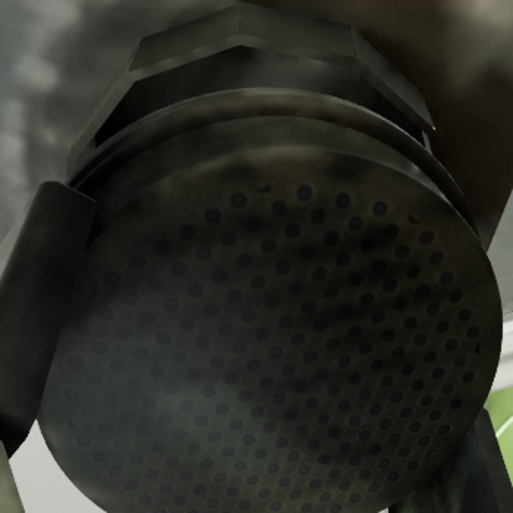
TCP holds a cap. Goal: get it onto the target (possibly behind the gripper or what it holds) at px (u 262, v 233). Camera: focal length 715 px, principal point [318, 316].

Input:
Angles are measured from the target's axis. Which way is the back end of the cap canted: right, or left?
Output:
It's canted right.
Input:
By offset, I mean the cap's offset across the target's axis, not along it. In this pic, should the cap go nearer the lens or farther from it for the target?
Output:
Nearer
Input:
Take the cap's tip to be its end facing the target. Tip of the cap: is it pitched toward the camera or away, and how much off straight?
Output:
Away, 9°
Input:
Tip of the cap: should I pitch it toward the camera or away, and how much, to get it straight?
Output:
Toward, 9°
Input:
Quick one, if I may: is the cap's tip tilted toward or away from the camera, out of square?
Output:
Away
